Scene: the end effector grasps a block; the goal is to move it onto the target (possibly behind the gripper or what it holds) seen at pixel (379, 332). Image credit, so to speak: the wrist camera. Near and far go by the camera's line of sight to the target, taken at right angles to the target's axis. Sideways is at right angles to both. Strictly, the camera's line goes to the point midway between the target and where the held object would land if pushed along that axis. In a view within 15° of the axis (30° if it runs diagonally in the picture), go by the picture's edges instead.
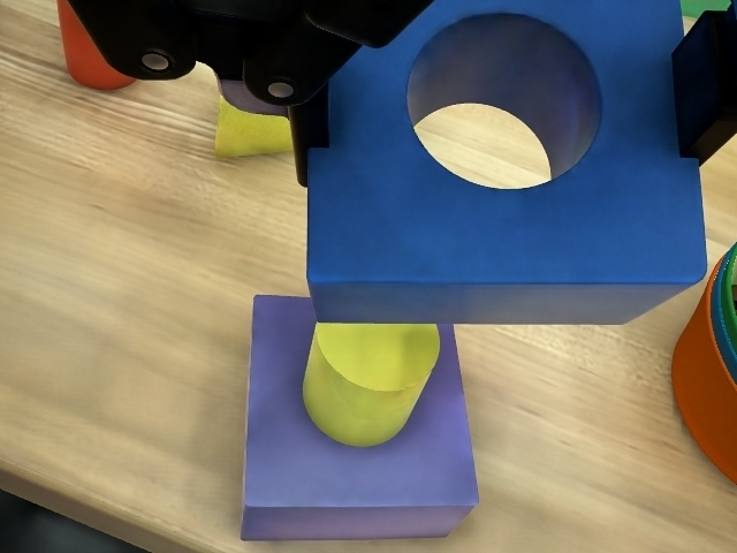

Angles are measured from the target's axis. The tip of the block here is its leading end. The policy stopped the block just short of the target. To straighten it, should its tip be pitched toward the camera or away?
Its tip should be pitched toward the camera.
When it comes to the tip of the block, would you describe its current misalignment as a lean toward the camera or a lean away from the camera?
Away
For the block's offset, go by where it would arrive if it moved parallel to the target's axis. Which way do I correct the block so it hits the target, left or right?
left
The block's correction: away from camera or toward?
Toward the camera.
